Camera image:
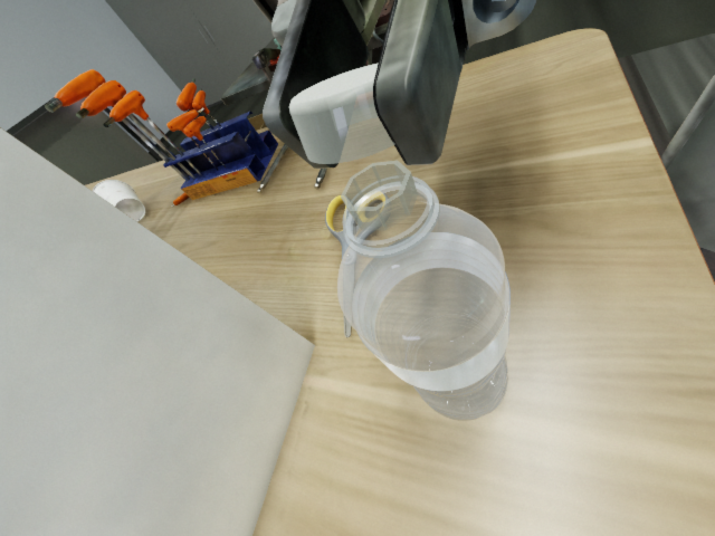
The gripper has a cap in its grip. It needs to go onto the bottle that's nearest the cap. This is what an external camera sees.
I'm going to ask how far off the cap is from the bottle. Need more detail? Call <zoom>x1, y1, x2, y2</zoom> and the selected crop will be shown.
<zoom>260, 30, 460, 230</zoom>
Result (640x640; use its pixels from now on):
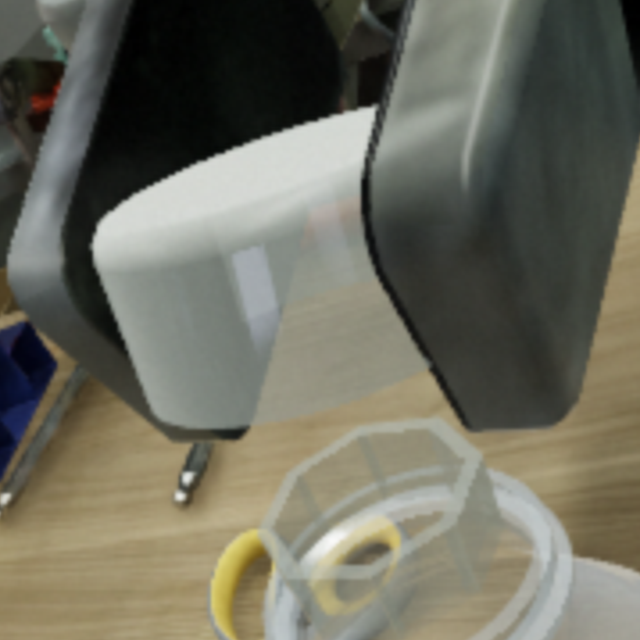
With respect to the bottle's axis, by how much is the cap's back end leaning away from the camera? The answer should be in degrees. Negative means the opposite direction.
10
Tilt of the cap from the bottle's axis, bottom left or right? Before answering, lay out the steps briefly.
Bottom at [316, 344]
10 mm back along its center line: [275, 186]
If it were straight, that would be at [255, 203]
The difference has a component of 24.9 px right
At about 16.13 px/mm, that's 24.9 / 16.13 = 1.5 mm
Its back end leans asin(1.5 / 10) = 9° that way, so its bottom points left
Answer: left
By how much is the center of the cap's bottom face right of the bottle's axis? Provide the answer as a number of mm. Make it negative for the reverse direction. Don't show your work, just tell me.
1.2
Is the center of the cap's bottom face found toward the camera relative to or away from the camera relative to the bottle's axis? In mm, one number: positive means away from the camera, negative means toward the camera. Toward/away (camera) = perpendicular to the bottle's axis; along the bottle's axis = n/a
-1.9
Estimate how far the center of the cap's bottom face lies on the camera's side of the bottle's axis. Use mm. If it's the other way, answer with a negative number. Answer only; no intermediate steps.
1.9
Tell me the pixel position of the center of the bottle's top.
[364, 495]
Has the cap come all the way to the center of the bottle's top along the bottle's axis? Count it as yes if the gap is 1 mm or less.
no
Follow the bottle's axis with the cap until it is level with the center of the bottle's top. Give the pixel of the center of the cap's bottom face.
[383, 501]
